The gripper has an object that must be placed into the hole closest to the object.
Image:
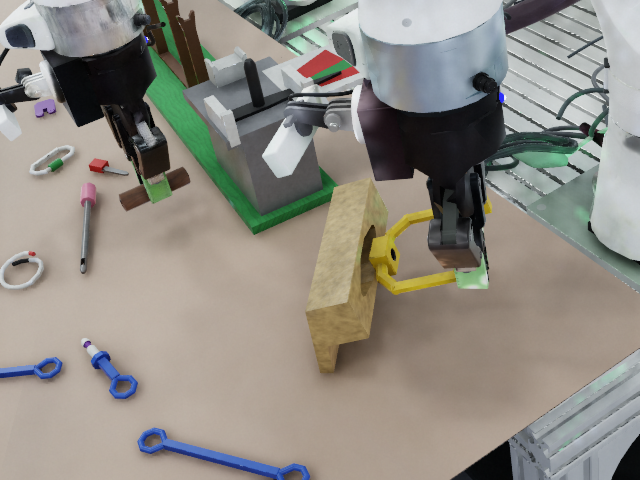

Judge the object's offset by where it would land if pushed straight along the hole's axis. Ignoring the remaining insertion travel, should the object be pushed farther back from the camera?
No.

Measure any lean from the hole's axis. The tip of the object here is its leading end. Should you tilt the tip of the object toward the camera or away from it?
toward

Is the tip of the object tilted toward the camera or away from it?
away
